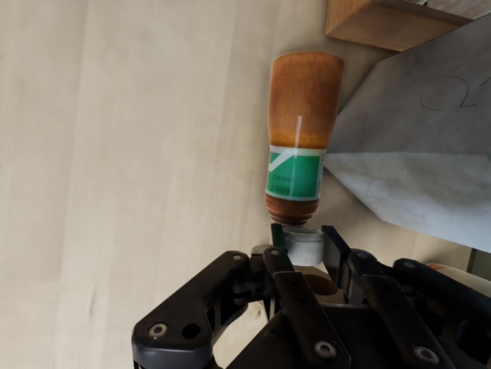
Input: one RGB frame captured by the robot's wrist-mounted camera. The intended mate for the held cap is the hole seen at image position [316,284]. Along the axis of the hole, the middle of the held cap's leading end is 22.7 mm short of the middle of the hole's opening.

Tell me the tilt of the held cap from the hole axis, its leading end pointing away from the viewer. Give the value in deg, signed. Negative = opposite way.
-7
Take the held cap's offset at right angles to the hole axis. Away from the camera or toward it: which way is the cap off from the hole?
toward
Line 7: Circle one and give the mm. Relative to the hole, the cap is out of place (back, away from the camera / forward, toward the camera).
Forward, toward the camera, 19.9 mm
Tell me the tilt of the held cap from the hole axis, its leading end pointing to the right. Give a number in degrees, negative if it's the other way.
4
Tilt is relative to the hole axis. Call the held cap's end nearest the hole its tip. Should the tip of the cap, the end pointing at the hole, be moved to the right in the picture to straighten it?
No
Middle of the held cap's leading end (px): (299, 260)
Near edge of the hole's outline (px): (315, 294)
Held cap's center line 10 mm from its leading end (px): (300, 245)
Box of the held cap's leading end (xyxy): [278, 255, 322, 267]
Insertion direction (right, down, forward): [-0.08, 0.99, 0.10]
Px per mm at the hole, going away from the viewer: 0.6
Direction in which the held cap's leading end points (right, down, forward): [-0.05, 1.00, -0.03]
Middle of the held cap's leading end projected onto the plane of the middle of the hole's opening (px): (296, 293)
